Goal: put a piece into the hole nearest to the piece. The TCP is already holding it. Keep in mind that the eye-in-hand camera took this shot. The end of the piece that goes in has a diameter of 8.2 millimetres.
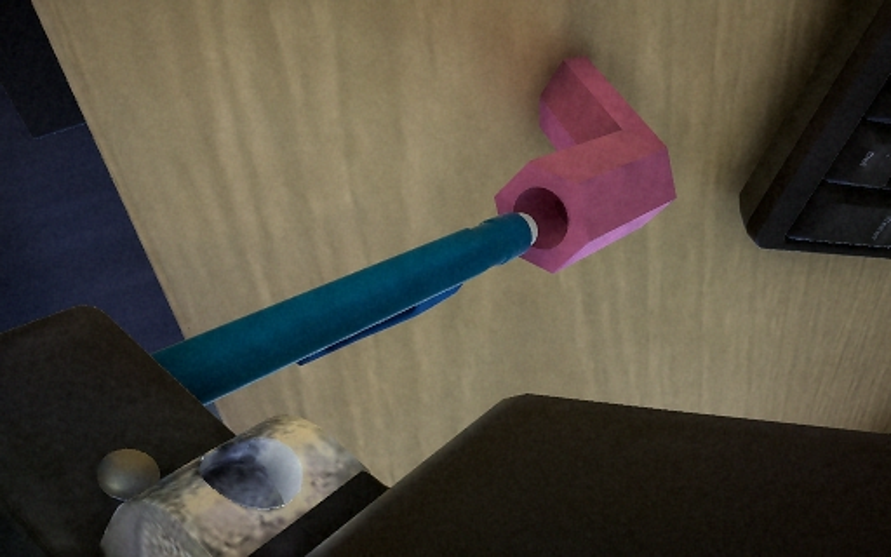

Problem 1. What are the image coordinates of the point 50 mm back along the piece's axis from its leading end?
(336, 310)
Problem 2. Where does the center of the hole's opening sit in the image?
(540, 218)
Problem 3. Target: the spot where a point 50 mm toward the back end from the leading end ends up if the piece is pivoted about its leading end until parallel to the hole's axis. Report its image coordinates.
(337, 311)
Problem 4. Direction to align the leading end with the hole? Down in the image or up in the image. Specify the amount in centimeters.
up, 0.1 cm
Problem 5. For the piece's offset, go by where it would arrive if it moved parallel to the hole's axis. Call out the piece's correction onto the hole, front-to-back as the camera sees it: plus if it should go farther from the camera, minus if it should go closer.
-3 mm
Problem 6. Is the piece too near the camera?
No
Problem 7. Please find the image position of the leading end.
(524, 229)
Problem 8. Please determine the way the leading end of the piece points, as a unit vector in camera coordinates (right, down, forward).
[0.59, -0.27, 0.76]
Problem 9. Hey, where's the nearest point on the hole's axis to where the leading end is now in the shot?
(534, 221)
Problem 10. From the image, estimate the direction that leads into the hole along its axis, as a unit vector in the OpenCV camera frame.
[0.59, -0.27, 0.76]
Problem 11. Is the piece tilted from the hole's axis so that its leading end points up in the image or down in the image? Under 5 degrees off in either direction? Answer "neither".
neither
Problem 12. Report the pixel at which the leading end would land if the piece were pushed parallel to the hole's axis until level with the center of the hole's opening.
(530, 226)
